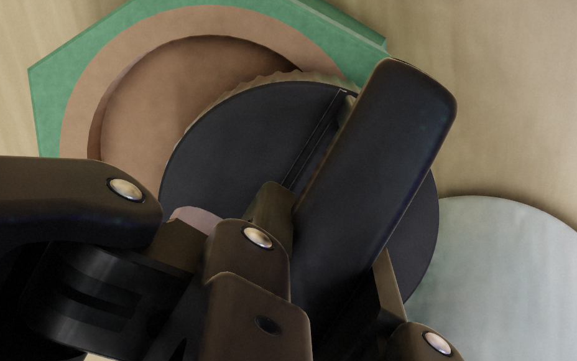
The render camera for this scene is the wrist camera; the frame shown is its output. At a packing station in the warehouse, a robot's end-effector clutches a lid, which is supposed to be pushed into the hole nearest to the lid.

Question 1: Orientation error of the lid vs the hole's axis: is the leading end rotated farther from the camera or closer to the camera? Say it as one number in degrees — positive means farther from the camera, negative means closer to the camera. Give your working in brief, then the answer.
If it were straight, the lid would be seen about 17° from end-on
It's seen about 17° from end-on
Its back end leans 17 - 17 = 0°
=> 0

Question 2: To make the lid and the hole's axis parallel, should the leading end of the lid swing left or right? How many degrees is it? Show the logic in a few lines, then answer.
Leading end at (298, 196)
50 mm back along its center line: (295, 271)
If it were straight, that would be at (293, 269)
The difference has a component of 2.7 px right
At about 4.97 px/mm, that's 2.7 / 4.97 = 0.5 mm
Its back end leans asin(0.5 / 50) = 1° that way, so its leading end points left
=> 1° right

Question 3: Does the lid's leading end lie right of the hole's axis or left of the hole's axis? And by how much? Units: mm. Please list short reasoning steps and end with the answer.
Leading end at (298, 196), hole at (215, 166)
Gap along the axis ≈ 4.6 mm
Pushed straight in, it lands at (299, 192)
Its miss has a component of 88.0 px right
Scale that way ≈ 3.66 px/mm
Offset = 88.0 / 3.66 = 24.0 mm
=> 24.0 mm right

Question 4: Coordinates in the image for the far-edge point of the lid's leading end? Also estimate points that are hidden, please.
(263, 307)

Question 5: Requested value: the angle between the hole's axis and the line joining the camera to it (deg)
17
